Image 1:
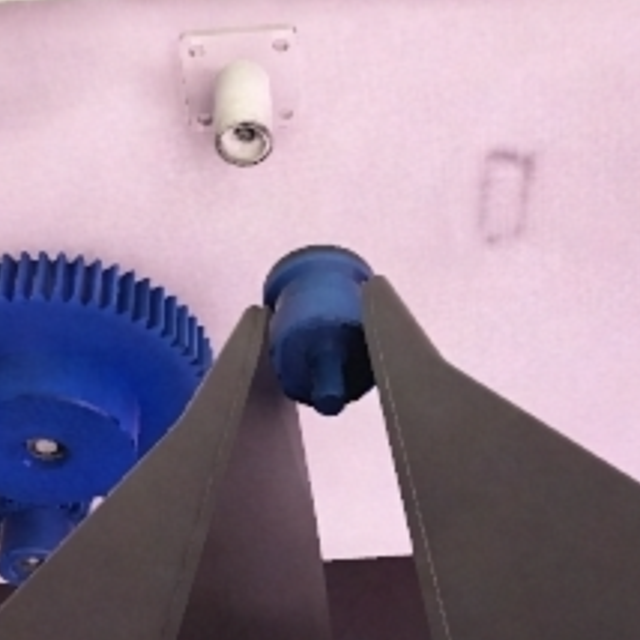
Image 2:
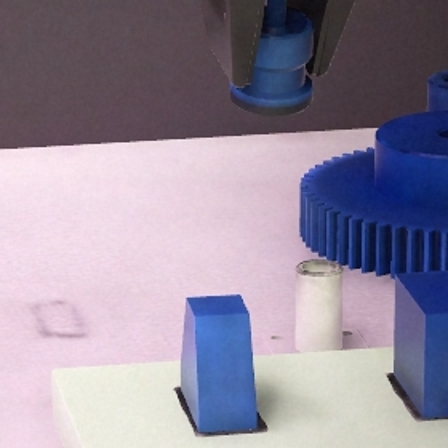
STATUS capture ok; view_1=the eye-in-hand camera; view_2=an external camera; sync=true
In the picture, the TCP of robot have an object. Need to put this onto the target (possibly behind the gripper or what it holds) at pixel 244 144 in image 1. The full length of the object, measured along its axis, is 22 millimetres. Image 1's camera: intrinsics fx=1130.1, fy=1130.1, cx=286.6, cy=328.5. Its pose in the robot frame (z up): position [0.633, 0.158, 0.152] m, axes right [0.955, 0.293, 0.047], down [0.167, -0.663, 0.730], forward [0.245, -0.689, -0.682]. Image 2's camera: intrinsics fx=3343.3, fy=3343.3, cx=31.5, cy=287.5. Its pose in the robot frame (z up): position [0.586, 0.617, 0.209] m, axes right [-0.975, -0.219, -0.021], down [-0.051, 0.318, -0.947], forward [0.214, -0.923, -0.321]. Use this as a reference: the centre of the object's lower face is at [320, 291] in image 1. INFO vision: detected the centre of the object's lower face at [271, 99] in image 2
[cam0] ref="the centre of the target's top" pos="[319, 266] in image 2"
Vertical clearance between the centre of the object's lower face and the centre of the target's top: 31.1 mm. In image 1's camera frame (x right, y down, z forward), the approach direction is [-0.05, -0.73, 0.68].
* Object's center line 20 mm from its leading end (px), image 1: [329, 393]
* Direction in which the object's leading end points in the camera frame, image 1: [-0.02, -0.58, 0.81]
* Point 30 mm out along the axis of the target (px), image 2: [320, 101]
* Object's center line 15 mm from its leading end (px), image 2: [275, 20]
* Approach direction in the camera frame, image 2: [0.02, 0.95, 0.32]
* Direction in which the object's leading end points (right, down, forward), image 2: [-0.02, 0.87, 0.50]
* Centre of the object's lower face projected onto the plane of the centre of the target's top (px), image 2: [270, 270]
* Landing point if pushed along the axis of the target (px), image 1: [305, 137]
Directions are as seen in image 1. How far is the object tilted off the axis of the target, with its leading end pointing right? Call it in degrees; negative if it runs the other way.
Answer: 0.8
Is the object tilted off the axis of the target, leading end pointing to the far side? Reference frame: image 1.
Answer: Yes
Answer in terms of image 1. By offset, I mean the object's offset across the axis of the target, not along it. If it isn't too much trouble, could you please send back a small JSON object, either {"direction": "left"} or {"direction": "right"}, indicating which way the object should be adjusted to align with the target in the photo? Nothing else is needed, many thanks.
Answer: {"direction": "left"}
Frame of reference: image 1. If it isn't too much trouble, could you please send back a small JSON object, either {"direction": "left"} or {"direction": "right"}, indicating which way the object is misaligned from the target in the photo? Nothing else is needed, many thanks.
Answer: {"direction": "right"}
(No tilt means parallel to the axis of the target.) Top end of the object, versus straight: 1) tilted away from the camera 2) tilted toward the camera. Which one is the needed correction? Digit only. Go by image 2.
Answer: 1
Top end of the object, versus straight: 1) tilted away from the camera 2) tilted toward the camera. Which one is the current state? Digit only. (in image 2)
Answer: 2
